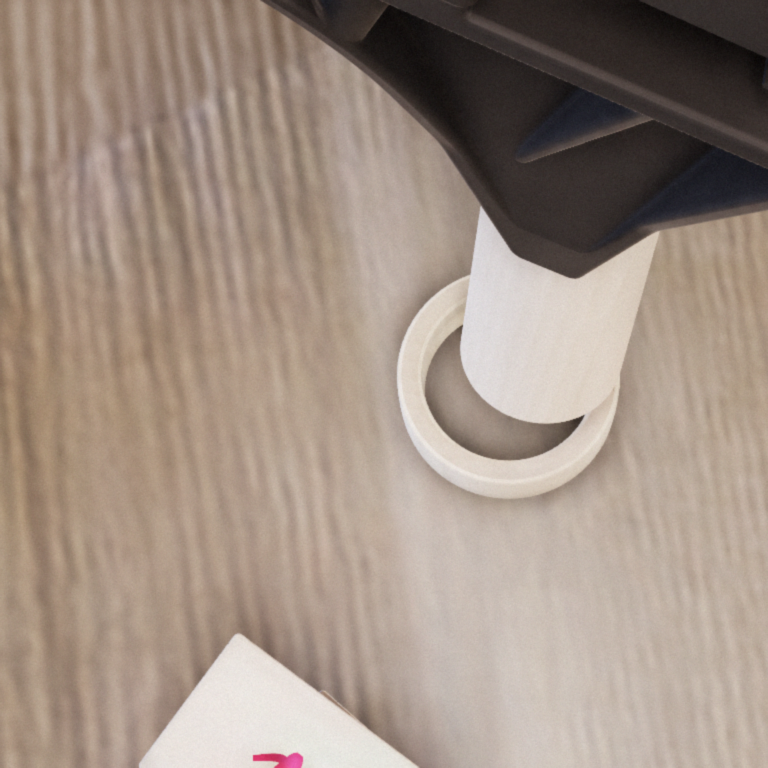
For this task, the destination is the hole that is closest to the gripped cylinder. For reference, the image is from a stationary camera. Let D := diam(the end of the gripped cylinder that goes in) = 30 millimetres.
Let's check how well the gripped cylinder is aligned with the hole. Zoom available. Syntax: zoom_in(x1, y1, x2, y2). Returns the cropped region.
zoom_in(348, 190, 768, 610)
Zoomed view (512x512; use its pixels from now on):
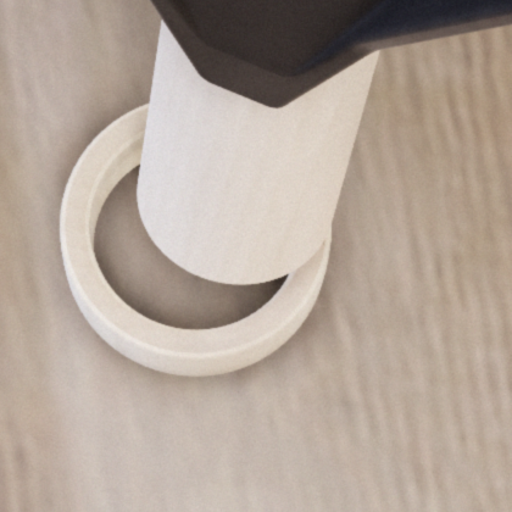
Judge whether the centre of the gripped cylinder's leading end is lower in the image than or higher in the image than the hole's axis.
Higher
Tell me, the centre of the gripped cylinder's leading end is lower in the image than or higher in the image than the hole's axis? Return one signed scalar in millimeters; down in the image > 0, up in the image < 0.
-2
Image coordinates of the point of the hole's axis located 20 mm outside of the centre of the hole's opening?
(195, 191)
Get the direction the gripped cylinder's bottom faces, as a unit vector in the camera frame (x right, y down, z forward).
[-0.05, 0.48, 0.88]
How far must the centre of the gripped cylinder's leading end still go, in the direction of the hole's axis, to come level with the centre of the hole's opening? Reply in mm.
Hard to tell when looking along the axis: roughly 3 to 47 mm. A side view would help.
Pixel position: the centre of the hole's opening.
(194, 224)
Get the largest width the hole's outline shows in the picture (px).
216 px
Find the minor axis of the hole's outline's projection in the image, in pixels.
209 px
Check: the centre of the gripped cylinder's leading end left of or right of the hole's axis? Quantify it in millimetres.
Right, 6 mm
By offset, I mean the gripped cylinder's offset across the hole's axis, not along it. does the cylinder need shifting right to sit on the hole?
no
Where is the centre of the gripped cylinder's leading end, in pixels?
(235, 197)
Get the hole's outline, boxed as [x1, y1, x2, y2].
[88, 120, 303, 330]
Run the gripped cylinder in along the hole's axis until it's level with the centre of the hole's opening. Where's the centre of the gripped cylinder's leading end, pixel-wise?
(234, 212)
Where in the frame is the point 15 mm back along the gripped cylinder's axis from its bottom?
(246, 147)
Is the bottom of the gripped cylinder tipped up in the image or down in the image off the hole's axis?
Down
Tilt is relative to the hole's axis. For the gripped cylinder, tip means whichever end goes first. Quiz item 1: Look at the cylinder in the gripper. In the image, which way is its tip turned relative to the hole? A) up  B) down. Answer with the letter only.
B
